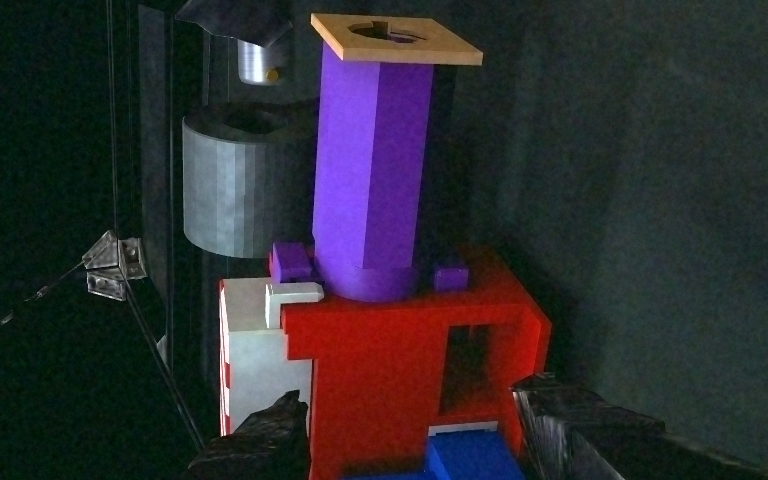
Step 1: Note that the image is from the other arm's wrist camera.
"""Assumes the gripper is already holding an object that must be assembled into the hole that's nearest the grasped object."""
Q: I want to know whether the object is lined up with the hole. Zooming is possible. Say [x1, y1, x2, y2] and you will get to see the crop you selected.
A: [170, 0, 340, 170]
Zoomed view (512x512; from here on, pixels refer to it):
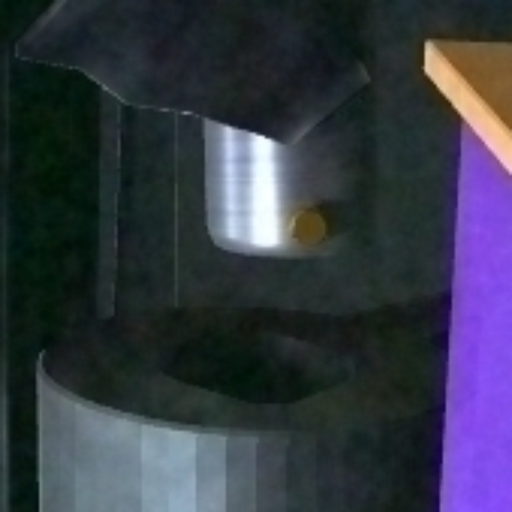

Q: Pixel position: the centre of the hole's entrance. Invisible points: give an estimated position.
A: (255, 364)

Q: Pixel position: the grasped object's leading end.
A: (293, 243)

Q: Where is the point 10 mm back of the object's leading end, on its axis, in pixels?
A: (292, 155)

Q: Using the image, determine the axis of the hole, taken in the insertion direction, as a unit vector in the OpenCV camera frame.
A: [-0.08, 0.91, 0.41]

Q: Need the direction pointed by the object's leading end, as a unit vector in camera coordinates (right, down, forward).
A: [-0.03, 0.93, 0.36]

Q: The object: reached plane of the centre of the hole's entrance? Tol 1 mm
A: No

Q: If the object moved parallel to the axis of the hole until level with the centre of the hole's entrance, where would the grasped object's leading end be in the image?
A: (291, 320)

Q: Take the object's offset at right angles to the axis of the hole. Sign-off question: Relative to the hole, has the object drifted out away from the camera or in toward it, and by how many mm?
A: Out away from the camera, 17.9 mm

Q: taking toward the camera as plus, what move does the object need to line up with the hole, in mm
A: +17.9 mm

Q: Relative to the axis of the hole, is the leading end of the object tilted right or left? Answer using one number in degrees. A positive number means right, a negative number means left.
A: +3

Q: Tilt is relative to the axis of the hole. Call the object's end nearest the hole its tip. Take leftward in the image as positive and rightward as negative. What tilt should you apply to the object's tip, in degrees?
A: 3°

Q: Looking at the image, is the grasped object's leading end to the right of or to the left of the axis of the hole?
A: Right

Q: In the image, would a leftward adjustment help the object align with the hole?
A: Yes

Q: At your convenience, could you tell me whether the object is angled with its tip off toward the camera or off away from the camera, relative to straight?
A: Toward

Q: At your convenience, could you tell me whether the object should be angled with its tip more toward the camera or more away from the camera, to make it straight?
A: Away
